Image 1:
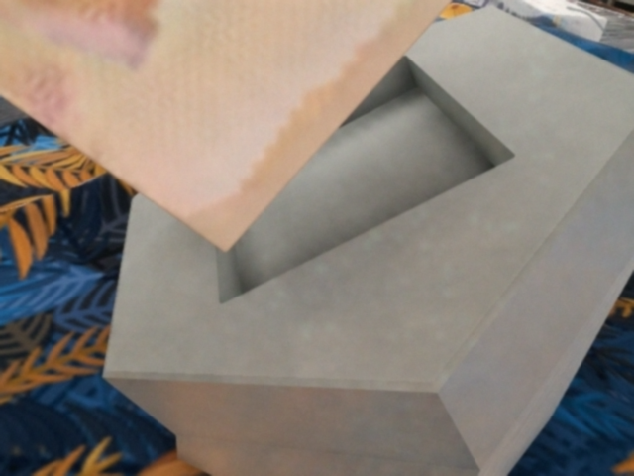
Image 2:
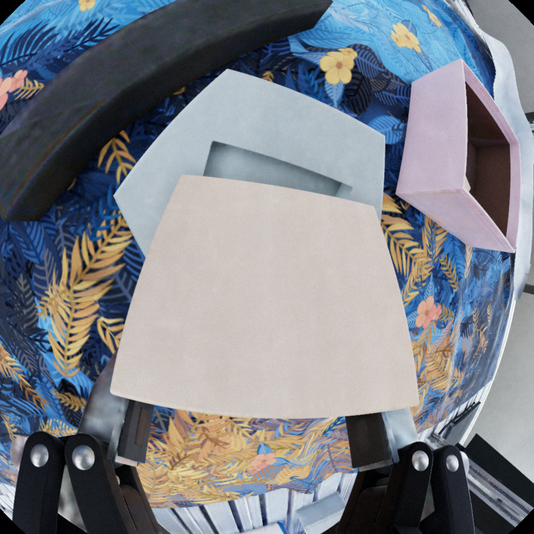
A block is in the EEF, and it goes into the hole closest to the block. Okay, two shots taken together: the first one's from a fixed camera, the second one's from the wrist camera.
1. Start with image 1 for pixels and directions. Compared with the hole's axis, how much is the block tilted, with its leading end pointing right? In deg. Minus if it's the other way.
18

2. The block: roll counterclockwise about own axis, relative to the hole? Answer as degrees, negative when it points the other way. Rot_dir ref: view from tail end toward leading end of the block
11

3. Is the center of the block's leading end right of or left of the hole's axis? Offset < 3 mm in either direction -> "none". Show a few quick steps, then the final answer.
Leading end at [297, 92], hole at [328, 158]
Gap along the axis ≈ 17.2 mm
Pushed straight in, it lands at [330, 154]
Its miss has a component of 3.4 px right
Scale that way ≈ 4.32 px/mm
Offset = 3.4 / 4.32 = 0.8 mm
Answer: none
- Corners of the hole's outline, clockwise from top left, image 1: [209, 160], [405, 54], [516, 156], [219, 305]
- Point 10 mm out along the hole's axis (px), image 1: [309, 123]
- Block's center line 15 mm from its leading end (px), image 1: [245, 40]
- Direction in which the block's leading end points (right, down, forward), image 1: [0.68, 0.55, 0.49]
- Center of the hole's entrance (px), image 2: [263, 228]
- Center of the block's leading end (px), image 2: [266, 249]
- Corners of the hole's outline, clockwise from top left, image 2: [212, 140], [353, 187], [296, 288], [182, 267]
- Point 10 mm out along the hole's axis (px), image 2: [265, 240]
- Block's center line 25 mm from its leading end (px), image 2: [263, 310]
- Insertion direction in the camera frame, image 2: [-0.13, -0.64, 0.76]
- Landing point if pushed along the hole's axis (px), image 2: [261, 226]
